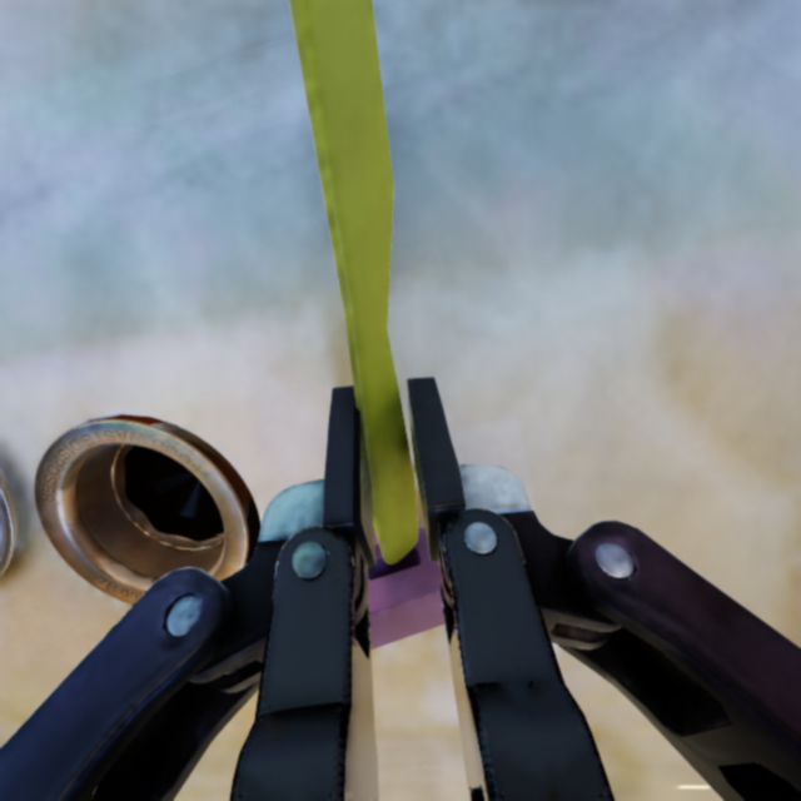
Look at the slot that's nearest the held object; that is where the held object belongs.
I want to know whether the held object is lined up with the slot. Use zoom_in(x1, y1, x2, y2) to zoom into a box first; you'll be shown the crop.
zoom_in(280, 420, 490, 630)
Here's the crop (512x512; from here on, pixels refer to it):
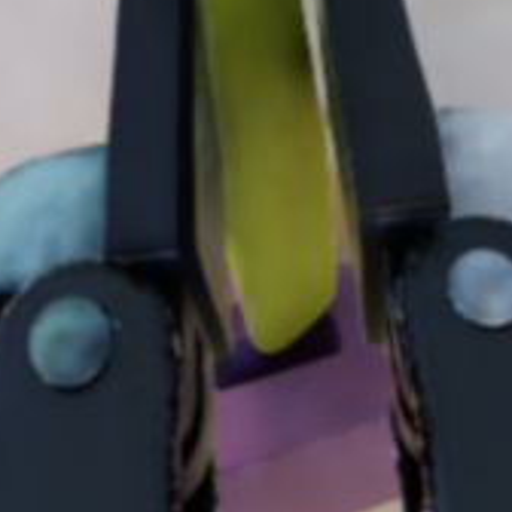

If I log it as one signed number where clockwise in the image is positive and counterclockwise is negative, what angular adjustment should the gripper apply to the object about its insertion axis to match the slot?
28°

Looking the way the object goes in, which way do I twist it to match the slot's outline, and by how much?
Clockwise, 28°

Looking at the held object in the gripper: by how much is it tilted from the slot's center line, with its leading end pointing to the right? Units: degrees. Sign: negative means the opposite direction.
-1

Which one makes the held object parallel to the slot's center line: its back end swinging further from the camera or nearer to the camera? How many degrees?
Nearer, 3 degrees

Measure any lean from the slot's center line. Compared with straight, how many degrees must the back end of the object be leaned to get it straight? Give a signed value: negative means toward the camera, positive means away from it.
-3°

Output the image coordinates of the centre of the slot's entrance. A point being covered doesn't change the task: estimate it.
(274, 350)

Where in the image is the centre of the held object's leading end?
(296, 327)

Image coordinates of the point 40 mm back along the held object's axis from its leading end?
(265, 113)

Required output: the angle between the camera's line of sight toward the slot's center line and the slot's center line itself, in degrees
29 degrees

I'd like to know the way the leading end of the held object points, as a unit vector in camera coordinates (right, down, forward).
[0.09, 0.82, 0.56]

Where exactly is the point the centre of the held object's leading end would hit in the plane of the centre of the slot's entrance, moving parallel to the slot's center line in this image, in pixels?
(300, 349)

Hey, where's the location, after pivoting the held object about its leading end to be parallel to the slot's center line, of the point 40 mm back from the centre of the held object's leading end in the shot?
(264, 130)
